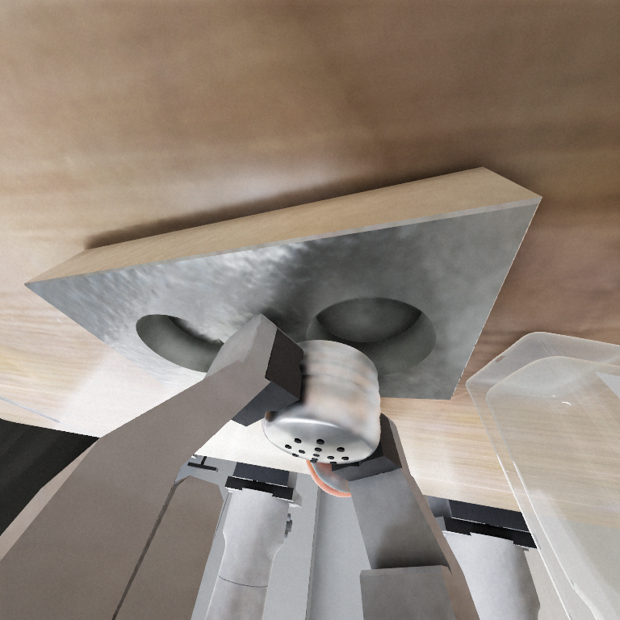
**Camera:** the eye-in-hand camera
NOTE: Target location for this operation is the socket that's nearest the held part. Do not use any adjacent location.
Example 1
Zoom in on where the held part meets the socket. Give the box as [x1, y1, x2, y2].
[200, 260, 500, 560]
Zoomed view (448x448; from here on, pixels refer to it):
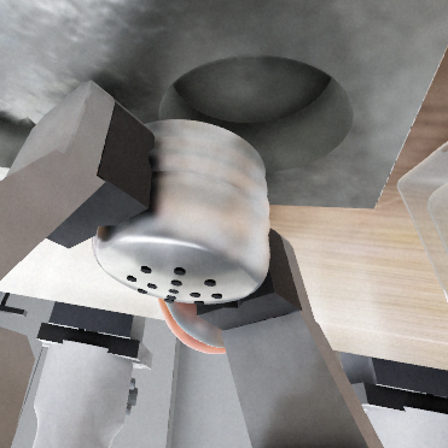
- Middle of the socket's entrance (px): (249, 125)
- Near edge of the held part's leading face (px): (183, 119)
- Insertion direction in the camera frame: [0.15, -0.69, 0.71]
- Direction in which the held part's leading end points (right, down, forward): [0.14, -0.63, 0.77]
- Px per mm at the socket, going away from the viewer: 3.4
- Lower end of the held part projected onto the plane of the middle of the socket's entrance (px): (187, 162)
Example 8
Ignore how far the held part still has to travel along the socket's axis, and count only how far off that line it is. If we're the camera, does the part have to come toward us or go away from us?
toward us
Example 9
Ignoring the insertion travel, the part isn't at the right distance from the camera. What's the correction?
Bring it closer to the camera.
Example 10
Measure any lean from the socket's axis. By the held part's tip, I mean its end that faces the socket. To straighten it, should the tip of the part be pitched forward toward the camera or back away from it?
The tip should be pitched forward toward the camera.
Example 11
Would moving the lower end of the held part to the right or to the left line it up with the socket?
Right
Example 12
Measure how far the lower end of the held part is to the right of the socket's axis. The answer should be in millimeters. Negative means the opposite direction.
-11.9
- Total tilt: 5 deg
